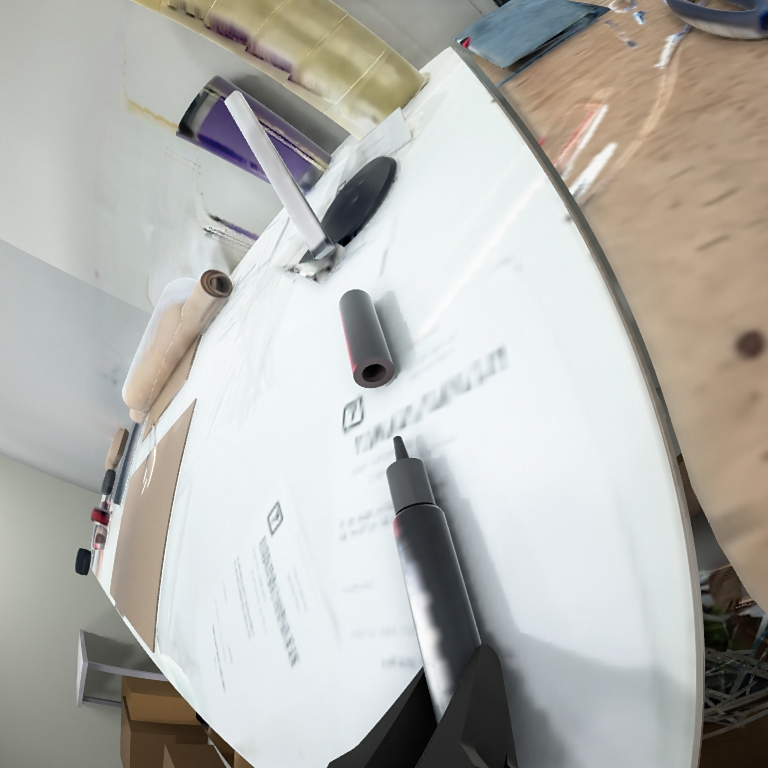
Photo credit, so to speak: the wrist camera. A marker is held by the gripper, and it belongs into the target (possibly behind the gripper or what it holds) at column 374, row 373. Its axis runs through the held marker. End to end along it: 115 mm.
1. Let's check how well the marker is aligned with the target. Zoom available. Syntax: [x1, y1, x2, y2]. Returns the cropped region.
[300, 290, 500, 490]
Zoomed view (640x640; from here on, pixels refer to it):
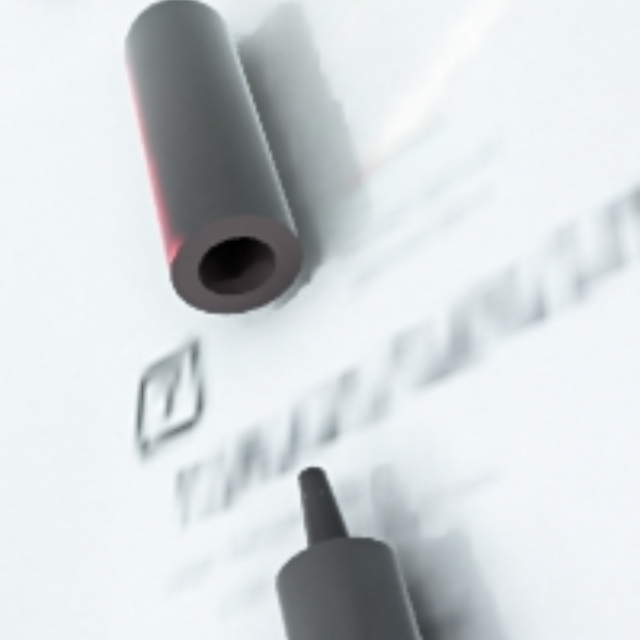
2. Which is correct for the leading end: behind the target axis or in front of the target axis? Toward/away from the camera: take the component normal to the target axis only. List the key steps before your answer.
Leading end at (311, 473), target at (237, 266)
Gap along the axis ≈ 28.8 mm
Pushed straight in, it lands at (254, 274)
Its miss has a component of 12.4 px away from the viewer
Scale that way ≈ 6.23 px/mm
Offset = 12.4 / 6.23 = 2.0 mm
So: Behind
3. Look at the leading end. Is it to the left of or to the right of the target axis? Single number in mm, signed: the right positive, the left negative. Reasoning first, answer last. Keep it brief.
Leading end at (311, 473), target at (237, 266)
Gap along the axis ≈ 28.8 mm
Pushed straight in, it lands at (254, 274)
Its miss has a component of 14.6 px to the right
Scale that way ≈ 8.81 px/mm
Offset = 14.6 / 8.81 = 1.7 mm
So: 1.7
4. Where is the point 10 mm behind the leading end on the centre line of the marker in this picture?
(331, 554)
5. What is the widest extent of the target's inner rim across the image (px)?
80
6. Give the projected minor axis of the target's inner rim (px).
57
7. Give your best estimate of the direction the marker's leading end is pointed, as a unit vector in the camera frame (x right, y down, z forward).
[-0.17, -0.67, 0.72]
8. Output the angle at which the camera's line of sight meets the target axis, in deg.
45
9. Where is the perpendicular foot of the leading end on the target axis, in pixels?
(291, 466)
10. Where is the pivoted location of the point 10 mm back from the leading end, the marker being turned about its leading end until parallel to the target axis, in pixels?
(334, 556)
